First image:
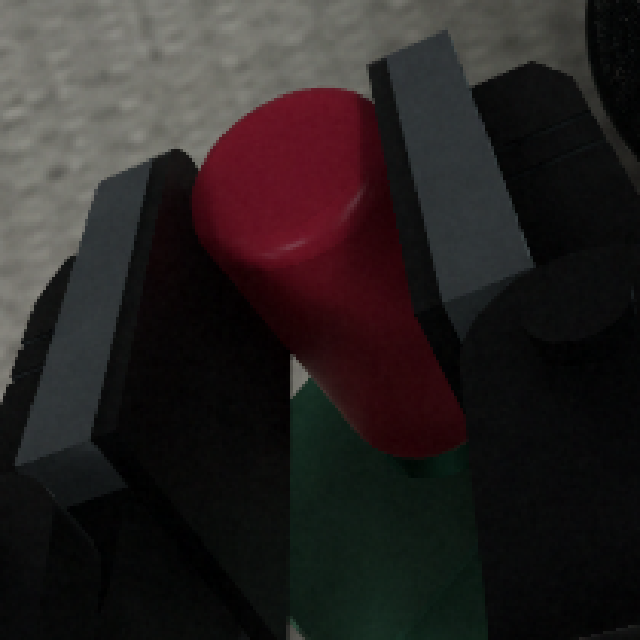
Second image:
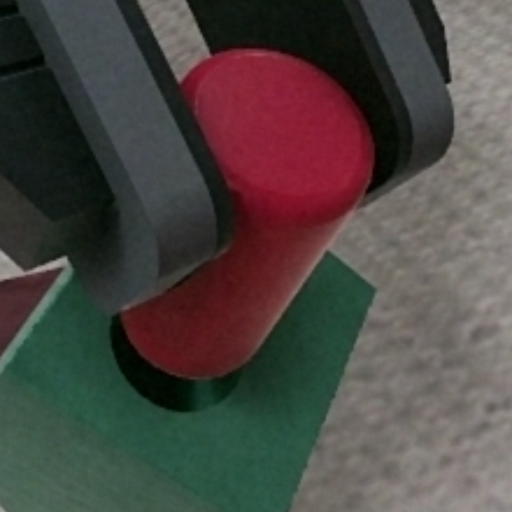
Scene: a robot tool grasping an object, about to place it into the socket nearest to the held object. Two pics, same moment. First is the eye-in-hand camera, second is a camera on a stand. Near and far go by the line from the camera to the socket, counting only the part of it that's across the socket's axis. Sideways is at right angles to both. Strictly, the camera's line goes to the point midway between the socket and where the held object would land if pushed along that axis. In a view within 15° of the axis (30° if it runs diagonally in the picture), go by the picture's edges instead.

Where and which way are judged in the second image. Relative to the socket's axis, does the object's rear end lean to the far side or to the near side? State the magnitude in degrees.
near side, 7°
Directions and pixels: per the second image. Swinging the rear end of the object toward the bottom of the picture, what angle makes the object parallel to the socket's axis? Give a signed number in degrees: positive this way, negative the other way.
13
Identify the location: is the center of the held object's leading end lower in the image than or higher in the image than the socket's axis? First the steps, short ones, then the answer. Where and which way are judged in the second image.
Leading end at (191, 315), socket at (180, 340)
Gap along the axis ≈ 5.2 mm
Pushed straight in, it lands at (173, 329)
Its miss has a component of 13.5 px toward the top of the picture
Scale that way ≈ 8.02 px/mm
Offset = 13.5 / 8.02 = 1.7 mm
Answer: higher
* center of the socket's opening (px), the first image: (452, 404)
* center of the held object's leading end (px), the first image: (431, 386)
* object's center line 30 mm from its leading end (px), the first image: (307, 202)
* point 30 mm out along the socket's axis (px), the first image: (284, 213)
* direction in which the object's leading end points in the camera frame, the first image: [0.38, 0.51, 0.78]
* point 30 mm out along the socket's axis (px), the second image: (317, 242)
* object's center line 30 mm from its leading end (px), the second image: (264, 159)
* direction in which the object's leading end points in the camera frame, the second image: [-0.31, 0.41, 0.86]
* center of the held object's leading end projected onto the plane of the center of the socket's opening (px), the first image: (456, 414)
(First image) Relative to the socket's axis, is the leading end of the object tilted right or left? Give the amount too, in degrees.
left, 5°
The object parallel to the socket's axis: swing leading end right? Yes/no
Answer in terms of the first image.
yes
